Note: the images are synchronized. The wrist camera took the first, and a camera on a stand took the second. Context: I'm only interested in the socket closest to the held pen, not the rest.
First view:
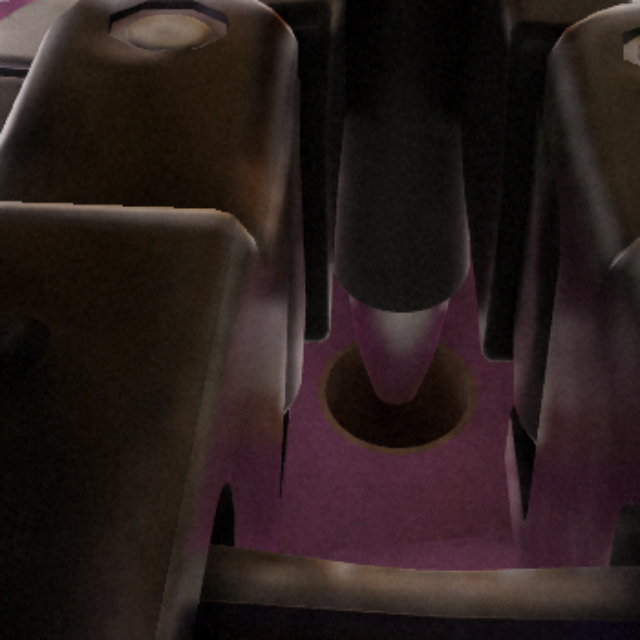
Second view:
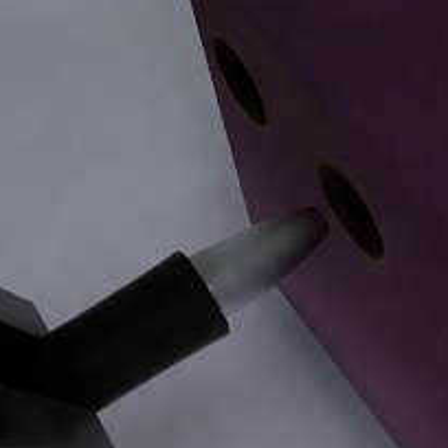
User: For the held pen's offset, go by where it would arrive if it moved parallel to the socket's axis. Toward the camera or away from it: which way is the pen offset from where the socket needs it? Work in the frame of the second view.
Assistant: Toward
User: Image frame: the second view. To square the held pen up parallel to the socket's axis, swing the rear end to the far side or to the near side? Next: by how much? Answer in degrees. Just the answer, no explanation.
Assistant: 0.4° to the far side
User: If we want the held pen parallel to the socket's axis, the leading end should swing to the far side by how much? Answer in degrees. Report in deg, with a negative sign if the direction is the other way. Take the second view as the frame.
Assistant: -0.4
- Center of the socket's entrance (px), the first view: x=397, y=390
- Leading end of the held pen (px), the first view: x=395, y=391
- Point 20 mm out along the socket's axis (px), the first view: x=403, y=243
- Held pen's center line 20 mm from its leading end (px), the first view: x=401, y=239
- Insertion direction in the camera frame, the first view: [-0.01, 0.76, 0.65]
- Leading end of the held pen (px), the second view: x=322, y=218
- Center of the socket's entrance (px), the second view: x=350, y=211
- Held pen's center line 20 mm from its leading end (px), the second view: x=182, y=304
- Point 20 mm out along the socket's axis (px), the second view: x=215, y=294
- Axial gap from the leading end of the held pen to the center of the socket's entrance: 0.0043 m
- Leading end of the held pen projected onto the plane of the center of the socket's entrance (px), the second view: x=352, y=199
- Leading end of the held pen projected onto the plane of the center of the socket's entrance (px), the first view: x=394, y=420
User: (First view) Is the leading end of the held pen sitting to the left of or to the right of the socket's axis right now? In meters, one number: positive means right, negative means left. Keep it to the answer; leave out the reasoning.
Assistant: -0.0001
